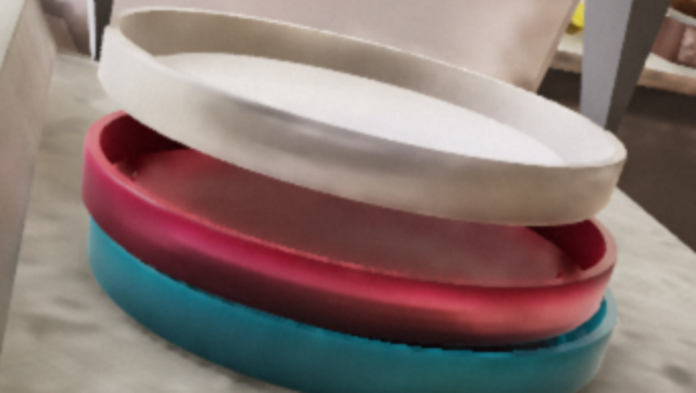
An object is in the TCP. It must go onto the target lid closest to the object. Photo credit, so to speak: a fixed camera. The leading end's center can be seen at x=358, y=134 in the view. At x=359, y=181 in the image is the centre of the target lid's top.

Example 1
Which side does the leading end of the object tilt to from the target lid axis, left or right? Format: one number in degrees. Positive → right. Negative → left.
-1
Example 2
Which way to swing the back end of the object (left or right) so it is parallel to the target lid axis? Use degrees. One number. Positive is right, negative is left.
-1
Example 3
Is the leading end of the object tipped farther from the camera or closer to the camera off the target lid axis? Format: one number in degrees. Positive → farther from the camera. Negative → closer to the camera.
-1
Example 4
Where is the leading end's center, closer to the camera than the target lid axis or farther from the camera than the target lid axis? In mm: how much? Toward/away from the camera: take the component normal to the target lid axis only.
7 mm farther
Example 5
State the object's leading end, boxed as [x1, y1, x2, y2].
[97, 60, 607, 228]
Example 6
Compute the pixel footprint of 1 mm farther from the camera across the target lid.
1.7
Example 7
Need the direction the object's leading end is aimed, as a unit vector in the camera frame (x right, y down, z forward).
[-0.25, 0.92, 0.30]
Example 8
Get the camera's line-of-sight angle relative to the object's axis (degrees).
78
